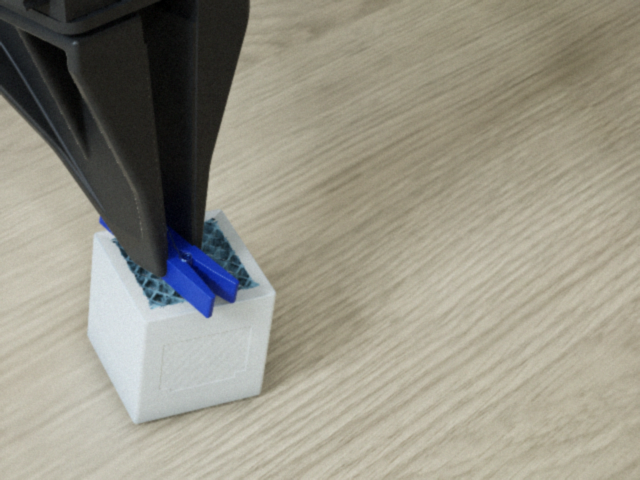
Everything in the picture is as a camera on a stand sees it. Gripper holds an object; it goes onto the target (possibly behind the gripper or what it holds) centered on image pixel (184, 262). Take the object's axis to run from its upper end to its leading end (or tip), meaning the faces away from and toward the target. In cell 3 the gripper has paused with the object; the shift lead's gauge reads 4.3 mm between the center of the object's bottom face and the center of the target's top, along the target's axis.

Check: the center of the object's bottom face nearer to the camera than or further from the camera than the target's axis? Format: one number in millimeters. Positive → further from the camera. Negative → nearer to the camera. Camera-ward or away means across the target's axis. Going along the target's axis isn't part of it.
-6.3

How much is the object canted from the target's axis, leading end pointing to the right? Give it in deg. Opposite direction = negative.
-2.6

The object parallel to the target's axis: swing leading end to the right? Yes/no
yes

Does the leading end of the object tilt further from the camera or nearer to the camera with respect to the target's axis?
further

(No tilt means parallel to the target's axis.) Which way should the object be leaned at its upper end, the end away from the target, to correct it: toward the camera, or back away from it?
Back away from it

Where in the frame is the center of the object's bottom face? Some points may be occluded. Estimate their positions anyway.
(164, 263)

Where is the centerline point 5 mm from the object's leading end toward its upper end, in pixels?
(166, 250)

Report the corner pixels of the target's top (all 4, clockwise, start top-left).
(91, 231), (221, 207), (278, 294), (143, 323)

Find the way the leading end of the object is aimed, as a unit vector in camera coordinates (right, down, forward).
[-0.18, 0.72, 0.67]

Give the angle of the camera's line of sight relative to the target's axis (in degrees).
50.0

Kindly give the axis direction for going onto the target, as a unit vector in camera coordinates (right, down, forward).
[-0.13, 0.77, 0.62]

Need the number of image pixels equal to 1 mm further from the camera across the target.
2.3

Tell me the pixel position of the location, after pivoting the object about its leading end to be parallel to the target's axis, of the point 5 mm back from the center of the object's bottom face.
(165, 249)

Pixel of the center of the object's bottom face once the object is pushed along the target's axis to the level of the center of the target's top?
(163, 275)
